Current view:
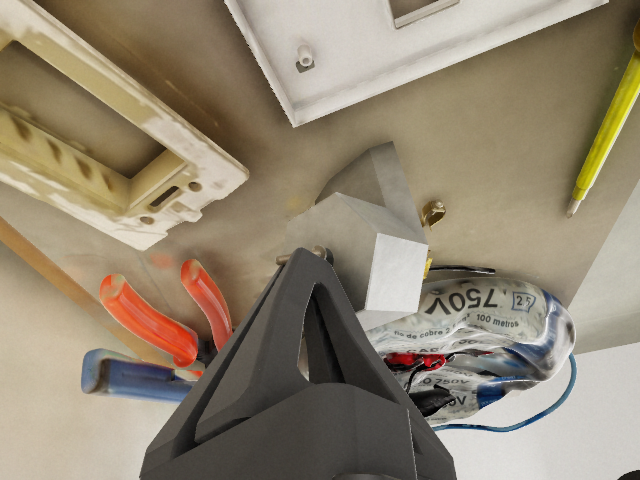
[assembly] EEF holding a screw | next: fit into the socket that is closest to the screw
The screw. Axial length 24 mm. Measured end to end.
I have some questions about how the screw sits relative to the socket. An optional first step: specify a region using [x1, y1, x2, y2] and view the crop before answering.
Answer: [230, 190, 350, 310]
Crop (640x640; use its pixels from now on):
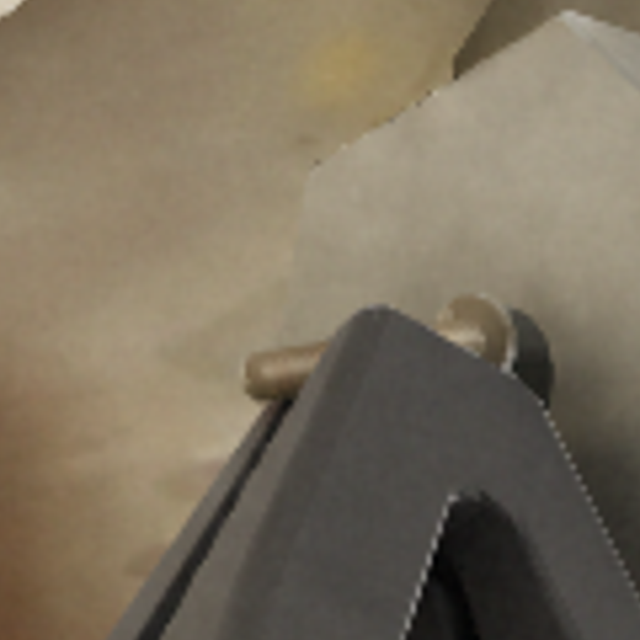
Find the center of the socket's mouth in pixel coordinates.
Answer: [494, 381]
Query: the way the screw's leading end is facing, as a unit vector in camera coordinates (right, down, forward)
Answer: [0.60, -0.08, 0.79]
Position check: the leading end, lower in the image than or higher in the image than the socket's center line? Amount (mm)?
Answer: 2.9 mm higher
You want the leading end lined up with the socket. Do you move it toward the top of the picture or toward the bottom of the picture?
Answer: Down
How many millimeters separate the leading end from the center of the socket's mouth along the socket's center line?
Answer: 1.3 mm
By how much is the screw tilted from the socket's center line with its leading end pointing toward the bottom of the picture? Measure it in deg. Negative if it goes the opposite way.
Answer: -11.8
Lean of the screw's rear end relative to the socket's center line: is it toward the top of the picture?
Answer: No
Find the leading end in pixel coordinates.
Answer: [486, 338]
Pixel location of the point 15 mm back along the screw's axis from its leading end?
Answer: [346, 362]
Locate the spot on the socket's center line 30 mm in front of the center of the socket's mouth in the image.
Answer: [167, 332]
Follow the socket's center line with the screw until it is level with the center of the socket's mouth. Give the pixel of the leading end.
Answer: [499, 340]
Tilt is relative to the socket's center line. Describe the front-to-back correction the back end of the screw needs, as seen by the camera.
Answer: Leaning away from the camera
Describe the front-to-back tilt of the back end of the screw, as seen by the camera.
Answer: Leaning toward the camera
